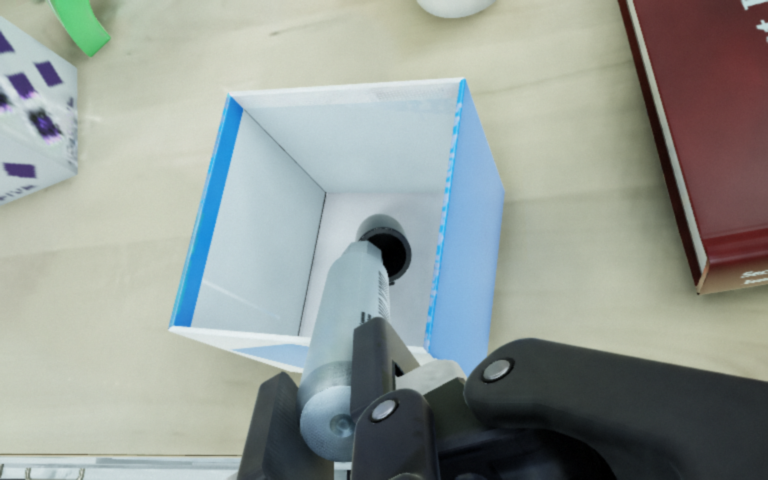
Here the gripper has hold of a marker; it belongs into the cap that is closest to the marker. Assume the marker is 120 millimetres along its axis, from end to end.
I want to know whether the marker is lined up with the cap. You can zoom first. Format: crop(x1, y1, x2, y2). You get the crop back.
crop(280, 180, 430, 330)
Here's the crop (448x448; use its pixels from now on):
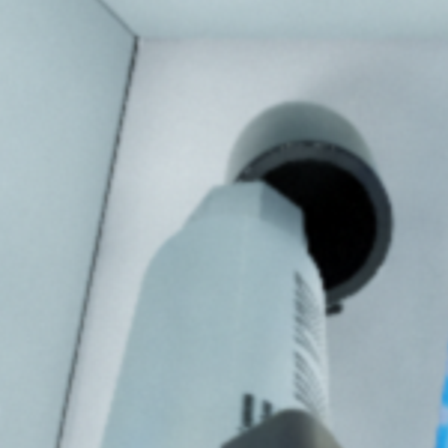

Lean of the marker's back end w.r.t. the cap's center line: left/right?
left

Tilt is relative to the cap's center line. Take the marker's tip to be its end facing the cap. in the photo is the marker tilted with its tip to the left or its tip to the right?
right

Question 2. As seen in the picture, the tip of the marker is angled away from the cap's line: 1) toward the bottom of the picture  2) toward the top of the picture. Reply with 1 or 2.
2

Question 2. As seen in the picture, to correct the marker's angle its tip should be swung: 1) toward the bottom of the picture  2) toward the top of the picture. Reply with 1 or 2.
1

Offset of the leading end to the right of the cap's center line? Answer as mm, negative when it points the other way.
-8.0

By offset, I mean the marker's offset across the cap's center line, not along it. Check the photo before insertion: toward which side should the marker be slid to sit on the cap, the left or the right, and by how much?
The right, 8.0 mm

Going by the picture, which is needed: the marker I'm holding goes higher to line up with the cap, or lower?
higher

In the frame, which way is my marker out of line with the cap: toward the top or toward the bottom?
bottom
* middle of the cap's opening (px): (307, 226)
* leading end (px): (245, 241)
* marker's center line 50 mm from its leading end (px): (230, 382)
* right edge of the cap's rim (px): (377, 226)
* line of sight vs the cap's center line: 14°
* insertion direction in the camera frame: [-0.04, -0.22, 0.98]
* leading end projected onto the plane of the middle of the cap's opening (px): (245, 235)
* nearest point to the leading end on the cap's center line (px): (308, 232)
